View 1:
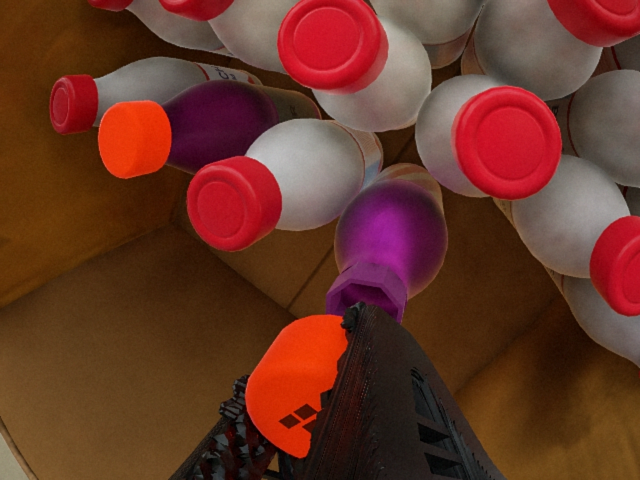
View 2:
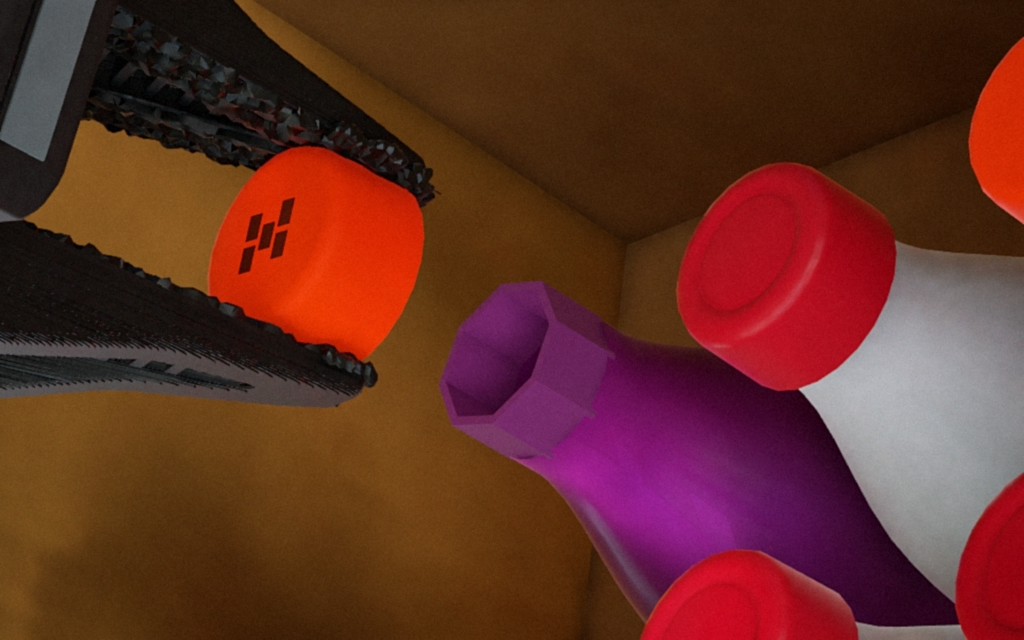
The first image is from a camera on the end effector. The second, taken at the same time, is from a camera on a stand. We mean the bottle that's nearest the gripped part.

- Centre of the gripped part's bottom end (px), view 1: (335, 373)
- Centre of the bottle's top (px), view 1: (362, 315)
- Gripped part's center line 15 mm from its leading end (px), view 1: (315, 422)
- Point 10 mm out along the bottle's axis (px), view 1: (354, 334)
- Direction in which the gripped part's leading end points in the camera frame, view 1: [0.28, -0.29, 0.91]
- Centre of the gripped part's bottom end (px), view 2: (353, 279)
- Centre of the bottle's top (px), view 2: (496, 353)
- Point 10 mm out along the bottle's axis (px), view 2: (447, 323)
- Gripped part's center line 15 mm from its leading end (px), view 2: (272, 238)
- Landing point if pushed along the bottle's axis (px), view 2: (501, 367)
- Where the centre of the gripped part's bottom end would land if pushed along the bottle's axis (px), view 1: (364, 305)
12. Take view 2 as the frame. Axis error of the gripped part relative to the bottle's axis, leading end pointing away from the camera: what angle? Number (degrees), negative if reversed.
2
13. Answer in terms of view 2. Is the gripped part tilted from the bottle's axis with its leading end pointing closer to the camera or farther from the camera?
Farther
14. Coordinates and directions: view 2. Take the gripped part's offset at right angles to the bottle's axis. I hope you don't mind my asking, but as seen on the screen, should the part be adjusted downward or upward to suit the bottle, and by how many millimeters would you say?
Upward, 1.5 mm
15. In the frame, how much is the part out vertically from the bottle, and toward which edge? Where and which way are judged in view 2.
1.5 mm, toward the bottom edge
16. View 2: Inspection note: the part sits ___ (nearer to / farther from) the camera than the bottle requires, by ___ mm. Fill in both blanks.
Nearer to, 2.9 mm
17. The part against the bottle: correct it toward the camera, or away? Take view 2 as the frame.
away
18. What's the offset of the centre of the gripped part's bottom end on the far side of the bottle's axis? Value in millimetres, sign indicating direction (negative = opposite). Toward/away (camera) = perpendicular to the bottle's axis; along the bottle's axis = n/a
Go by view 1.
-3.2
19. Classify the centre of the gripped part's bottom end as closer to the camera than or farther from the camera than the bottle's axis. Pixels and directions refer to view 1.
Closer
